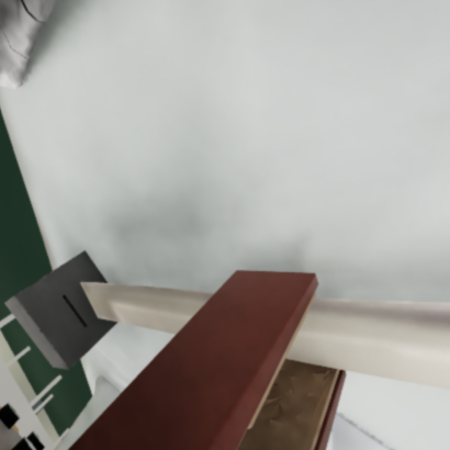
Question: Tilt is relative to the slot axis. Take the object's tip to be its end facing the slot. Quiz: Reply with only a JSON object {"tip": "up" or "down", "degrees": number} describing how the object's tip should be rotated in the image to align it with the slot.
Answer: {"tip": "down", "degrees": 13}

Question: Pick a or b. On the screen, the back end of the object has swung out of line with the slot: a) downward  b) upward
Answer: a

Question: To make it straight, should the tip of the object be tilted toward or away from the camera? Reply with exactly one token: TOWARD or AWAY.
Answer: AWAY

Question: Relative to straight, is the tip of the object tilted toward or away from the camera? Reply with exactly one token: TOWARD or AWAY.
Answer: TOWARD

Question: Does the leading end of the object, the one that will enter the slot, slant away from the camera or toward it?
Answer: toward

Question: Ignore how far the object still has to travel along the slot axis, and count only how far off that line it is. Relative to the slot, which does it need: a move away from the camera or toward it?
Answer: toward

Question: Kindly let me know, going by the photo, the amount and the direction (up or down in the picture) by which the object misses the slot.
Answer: Up, 3.9 mm

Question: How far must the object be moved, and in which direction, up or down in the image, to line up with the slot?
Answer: 3.9 mm down

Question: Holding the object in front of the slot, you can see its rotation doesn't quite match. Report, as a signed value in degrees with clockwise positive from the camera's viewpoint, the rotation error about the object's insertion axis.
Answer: +4 degrees

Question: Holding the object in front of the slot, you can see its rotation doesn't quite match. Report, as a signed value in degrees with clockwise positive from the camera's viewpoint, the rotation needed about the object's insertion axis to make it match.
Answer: -4 degrees

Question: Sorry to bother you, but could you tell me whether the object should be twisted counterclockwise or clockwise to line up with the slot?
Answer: Counterclockwise

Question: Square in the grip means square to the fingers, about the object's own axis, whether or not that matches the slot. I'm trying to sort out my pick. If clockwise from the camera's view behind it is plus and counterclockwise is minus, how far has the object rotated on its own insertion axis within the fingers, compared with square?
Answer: 7°

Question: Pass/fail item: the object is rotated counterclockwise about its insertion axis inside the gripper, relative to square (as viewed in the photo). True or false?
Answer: False

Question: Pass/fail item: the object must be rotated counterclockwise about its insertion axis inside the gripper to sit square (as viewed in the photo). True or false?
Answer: True
